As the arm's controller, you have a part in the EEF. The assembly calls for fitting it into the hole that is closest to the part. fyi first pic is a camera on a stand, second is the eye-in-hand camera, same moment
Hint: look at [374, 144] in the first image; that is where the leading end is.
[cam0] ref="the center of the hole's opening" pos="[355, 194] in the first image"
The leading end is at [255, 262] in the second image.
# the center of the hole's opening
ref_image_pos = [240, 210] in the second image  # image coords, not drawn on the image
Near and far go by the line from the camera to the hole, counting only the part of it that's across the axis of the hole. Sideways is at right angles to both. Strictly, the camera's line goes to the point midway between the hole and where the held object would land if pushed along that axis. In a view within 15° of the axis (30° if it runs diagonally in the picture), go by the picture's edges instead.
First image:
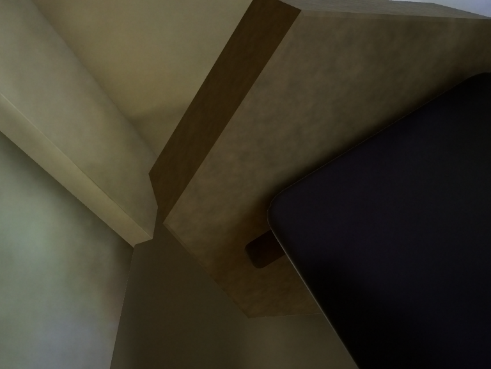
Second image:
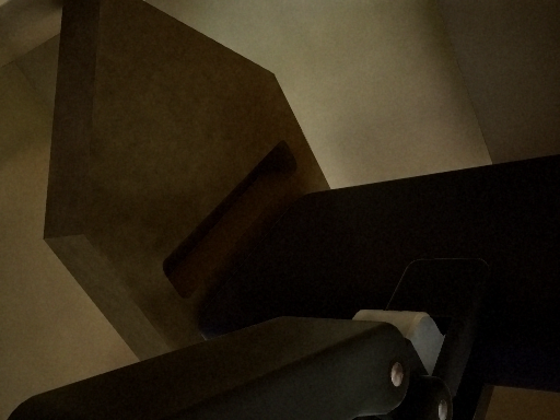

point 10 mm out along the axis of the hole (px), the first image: [372, 211]
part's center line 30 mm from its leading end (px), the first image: [447, 201]
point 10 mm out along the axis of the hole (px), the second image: [258, 208]
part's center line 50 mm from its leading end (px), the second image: [359, 257]
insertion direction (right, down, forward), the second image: [-0.75, 0.09, 0.65]
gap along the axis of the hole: 3 mm
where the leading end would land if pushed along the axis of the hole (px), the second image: [250, 262]
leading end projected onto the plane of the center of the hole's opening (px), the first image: [368, 140]

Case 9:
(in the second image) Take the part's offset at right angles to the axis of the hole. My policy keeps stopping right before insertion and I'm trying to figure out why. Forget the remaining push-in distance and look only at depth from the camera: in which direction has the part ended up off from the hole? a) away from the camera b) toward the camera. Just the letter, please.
a

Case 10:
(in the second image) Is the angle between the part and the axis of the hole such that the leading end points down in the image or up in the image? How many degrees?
down, 1°

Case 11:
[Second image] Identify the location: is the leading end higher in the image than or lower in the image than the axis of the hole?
lower

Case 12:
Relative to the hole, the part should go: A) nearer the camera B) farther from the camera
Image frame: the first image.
B

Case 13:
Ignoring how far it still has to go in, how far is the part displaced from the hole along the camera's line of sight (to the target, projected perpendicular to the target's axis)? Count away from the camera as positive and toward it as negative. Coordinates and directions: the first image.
-15 mm
